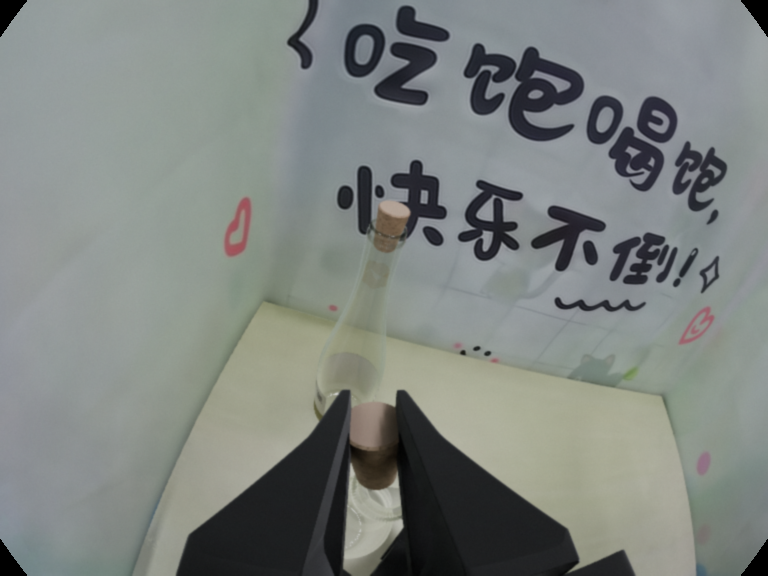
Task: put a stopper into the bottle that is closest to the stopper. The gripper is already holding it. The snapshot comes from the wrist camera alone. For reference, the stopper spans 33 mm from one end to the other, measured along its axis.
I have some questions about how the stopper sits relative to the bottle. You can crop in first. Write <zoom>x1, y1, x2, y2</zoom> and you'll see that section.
<zoom>310, 410, 440, 540</zoom>
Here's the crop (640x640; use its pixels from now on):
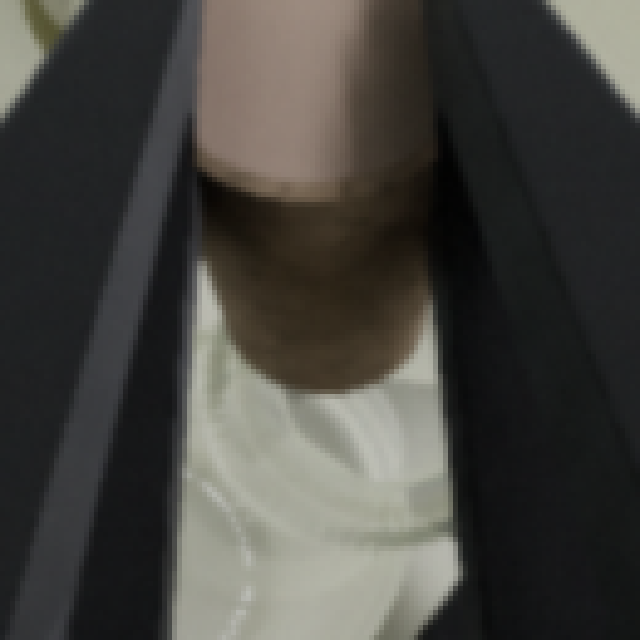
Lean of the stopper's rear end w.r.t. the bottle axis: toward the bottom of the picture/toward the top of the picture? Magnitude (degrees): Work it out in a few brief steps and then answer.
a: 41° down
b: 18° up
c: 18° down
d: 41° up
Leading end at [326, 316]
30 mm back along its center line: [314, 95]
If it were straight, that would be at [415, 217]
The difference has a component of 126.1 px toward the top of the picture
At about 13.23 px/mm, that's 126.1 / 13.23 = 9.5 mm
Its rear end leans asin(9.5 / 30) = 18° that way, so its leading end points toward the bottom of the picture
Final answer: b
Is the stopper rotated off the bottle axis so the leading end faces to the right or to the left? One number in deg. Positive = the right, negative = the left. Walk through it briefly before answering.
Leading end at [326, 316]
30 mm back along its center line: [314, 95]
If it were straight, that would be at [415, 217]
The difference has a component of 93.7 px to the left
At about 14.3 px/mm, that's 93.7 / 14.3 = 6.6 mm
Its rear end leans asin(6.6 / 30) = 13° that way, so its leading end points to the right
Final answer: 13
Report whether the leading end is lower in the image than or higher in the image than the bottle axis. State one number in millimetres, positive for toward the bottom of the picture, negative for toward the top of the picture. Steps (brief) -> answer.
Leading end at [326, 316], bottle at [400, 370]
Gap along the axis ≈ 6.5 mm
Pushed straight in, it lands at [312, 332]
Its miss has a component of 34.2 px toward the top of the picture
Scale that way ≈ 10.57 px/mm
Offset = 34.2 / 10.57 = 3.2 mm
Final answer: -3.2
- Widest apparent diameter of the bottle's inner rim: 248 px
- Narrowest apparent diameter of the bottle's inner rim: 229 px
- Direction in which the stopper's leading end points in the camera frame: [0.01, 0.91, 0.41]
